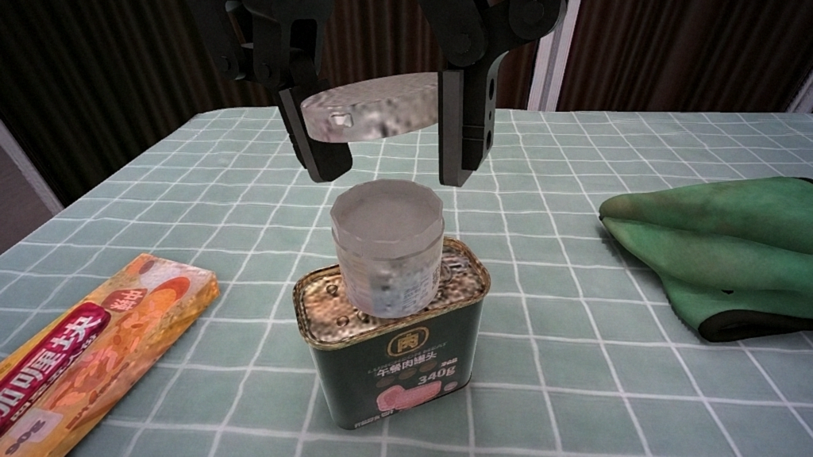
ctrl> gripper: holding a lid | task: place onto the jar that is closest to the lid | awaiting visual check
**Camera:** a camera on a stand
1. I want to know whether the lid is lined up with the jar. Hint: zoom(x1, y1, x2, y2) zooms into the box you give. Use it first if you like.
zoom(250, 50, 500, 300)
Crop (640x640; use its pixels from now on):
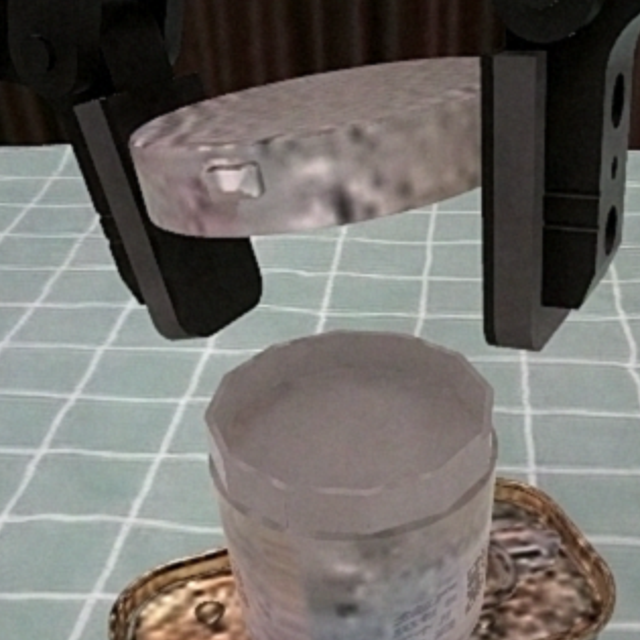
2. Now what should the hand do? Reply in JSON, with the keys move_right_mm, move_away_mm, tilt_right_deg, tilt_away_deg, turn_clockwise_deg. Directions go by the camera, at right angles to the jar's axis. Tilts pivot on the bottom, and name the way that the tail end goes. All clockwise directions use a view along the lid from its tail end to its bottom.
{"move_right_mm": -0.2, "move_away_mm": -0.6, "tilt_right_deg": 7, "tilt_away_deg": -9, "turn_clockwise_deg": 0}
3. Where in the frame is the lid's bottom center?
(338, 176)
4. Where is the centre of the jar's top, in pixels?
(351, 402)
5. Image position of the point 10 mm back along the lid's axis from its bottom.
(325, 103)
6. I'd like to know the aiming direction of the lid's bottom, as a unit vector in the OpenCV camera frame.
[0.16, 0.86, 0.48]
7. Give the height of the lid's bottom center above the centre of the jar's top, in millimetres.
39 mm
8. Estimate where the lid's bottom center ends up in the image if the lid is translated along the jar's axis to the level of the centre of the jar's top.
(352, 400)
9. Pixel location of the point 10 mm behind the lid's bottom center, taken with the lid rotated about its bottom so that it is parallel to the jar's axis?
(334, 105)
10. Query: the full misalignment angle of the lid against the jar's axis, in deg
12 deg
